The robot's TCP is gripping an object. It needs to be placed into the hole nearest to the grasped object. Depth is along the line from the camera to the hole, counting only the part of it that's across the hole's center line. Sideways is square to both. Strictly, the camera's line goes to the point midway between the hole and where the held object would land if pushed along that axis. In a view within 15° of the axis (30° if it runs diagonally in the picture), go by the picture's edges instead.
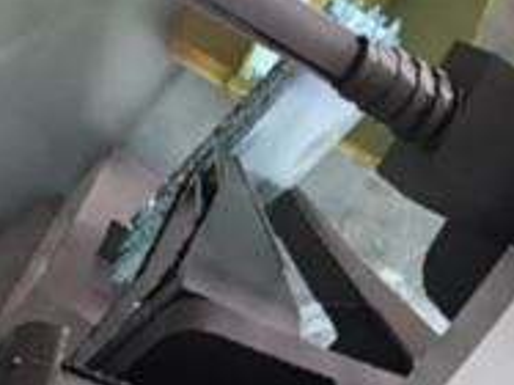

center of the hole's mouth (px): (128, 267)
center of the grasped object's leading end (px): (143, 264)
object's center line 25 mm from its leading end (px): (191, 216)
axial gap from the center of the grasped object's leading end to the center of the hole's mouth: 7 mm
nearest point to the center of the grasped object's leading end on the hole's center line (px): (141, 254)
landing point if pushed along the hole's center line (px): (130, 276)
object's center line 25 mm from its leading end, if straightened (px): (193, 216)

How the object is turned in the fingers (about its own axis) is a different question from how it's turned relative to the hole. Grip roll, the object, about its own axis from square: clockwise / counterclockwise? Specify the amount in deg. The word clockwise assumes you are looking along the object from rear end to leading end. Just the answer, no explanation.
8° clockwise

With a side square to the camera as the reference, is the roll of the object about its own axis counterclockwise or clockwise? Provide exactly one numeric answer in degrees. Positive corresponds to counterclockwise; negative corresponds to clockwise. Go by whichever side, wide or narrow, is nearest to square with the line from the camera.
18

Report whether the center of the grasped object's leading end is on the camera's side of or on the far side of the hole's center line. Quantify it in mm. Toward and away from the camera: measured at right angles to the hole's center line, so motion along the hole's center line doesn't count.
2 mm to the camera's side

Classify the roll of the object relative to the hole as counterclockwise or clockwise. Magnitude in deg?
2° counterclockwise

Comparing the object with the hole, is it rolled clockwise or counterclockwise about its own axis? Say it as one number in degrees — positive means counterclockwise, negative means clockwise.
2

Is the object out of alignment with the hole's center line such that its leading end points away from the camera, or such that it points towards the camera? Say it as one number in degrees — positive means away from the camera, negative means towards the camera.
1

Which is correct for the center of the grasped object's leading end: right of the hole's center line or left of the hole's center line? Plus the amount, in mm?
2 mm right

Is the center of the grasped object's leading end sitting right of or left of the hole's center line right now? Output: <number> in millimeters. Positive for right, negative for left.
2
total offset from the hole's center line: 3 mm
